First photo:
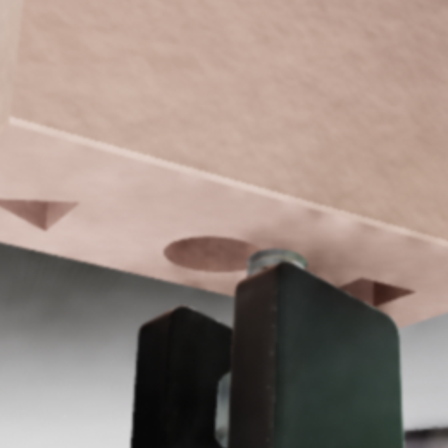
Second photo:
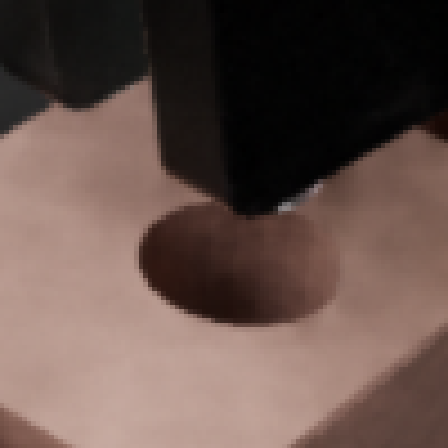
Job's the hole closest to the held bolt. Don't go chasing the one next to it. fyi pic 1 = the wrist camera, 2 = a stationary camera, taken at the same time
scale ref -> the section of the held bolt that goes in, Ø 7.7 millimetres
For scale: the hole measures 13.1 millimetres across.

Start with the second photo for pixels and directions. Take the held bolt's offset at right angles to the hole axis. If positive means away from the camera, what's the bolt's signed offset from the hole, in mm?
+8.1 mm

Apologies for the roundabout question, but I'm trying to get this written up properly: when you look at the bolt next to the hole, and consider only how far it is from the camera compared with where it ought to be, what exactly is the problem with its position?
It's too far from the camera

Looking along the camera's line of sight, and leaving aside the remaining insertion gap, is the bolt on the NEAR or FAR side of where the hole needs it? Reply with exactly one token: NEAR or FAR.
FAR

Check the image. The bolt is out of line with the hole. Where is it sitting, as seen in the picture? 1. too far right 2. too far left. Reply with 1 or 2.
1

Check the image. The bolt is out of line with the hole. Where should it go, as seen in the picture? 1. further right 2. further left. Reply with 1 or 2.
2

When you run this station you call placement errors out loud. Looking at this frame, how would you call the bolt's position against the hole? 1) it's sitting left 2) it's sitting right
2

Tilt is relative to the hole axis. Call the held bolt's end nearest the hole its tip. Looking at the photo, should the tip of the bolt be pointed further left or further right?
It should be pointed further left.

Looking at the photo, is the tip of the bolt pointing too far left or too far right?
It's pointing too far right.
